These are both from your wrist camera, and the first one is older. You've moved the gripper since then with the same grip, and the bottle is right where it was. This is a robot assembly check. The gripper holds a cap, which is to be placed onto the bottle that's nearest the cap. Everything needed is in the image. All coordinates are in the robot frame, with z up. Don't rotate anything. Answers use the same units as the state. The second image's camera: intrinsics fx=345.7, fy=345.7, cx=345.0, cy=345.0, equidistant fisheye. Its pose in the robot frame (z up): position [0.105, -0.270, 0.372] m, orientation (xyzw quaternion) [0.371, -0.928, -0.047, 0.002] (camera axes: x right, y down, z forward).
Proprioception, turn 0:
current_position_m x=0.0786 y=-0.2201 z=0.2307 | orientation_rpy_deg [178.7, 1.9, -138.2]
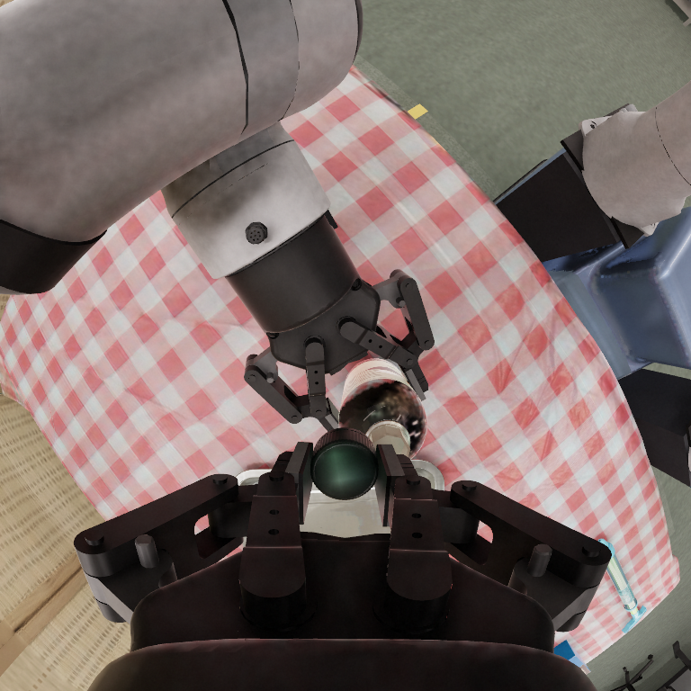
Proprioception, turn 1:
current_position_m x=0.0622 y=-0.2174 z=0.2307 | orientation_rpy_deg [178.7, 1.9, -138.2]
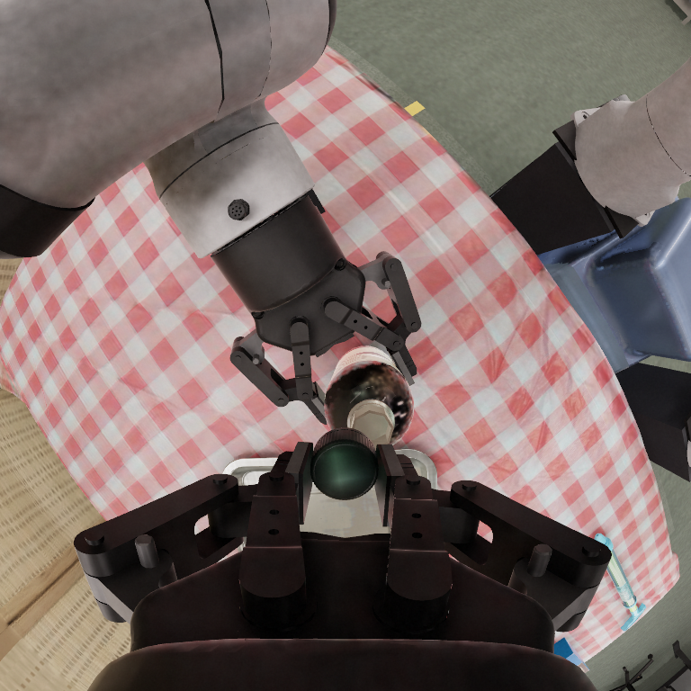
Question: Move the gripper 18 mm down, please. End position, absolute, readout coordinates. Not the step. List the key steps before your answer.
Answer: Now at x=0.0622 y=-0.2174 z=0.2307
Move by x=0.0000 y=0.0000 z=-0.0180
x: 0.0622 + 0.0000 = 0.0622
y: -0.2174 + 0.0000 = -0.2174
z: 0.2307 - 0.0180 = 0.2127
Final answer: x=0.0622 y=-0.2174 z=0.2127
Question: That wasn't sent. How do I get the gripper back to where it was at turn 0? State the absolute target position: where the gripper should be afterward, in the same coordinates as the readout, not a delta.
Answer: x=0.0786 y=-0.2201 z=0.2307
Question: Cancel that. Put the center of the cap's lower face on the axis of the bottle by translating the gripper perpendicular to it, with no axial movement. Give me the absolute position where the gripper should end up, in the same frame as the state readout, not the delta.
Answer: x=0.0528 y=-0.2283 z=0.2307
